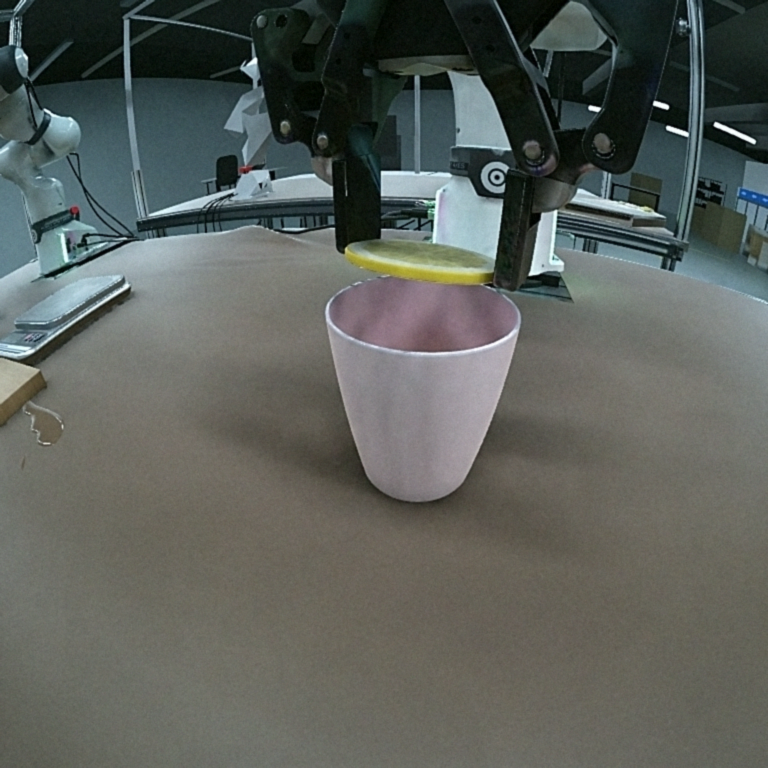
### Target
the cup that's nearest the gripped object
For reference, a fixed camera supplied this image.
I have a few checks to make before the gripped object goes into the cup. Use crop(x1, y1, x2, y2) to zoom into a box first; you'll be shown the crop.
crop(210, 110, 550, 450)
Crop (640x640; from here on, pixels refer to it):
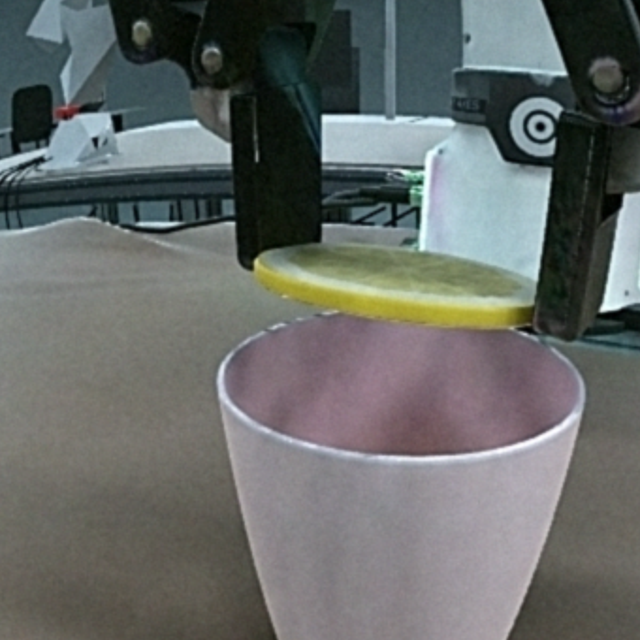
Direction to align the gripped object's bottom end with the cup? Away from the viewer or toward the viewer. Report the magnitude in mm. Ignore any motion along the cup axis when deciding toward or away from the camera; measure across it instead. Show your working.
Lower end at [403, 287], cup at [401, 366]
Gap along the axis ≈ 16.5 mm
Pushed straight in, it lands at [401, 364]
Its miss has a component of 1.4 px away from the viewer
Scale that way ≈ 1.93 px/mm
Offset = 1.4 / 1.93 = 0.7 mm
So: toward, 0.7 mm
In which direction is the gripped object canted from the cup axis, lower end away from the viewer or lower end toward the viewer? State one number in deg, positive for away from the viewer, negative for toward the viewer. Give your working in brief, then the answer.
Lower end at [403, 287]
10 mm back along its center line: [409, 237]
If it were straight, that would be at [404, 237]
The difference has a component of 1.1 px away from the viewer
At about 1.14 px/mm, that's 1.1 / 1.14 = 1.0 mm
Its back end leans asin(1.0 / 10) = 6° that way, so its lower end points toward the viewer
So: -6
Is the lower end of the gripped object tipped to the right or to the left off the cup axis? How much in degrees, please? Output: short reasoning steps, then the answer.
Lower end at [403, 287]
10 mm back along its center line: [409, 237]
If it were straight, that would be at [404, 237]
The difference has a component of 5.0 px to the right
At about 5.3 px/mm, that's 5.0 / 5.3 = 0.9 mm
Its back end leans asin(0.9 / 10) = 5° that way, so its lower end points to the left
So: left, 5 degrees
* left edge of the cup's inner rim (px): [227, 362]
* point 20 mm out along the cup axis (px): [404, 271]
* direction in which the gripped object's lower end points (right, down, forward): [-0.08, 0.86, 0.51]
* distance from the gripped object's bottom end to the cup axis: 0.7 mm
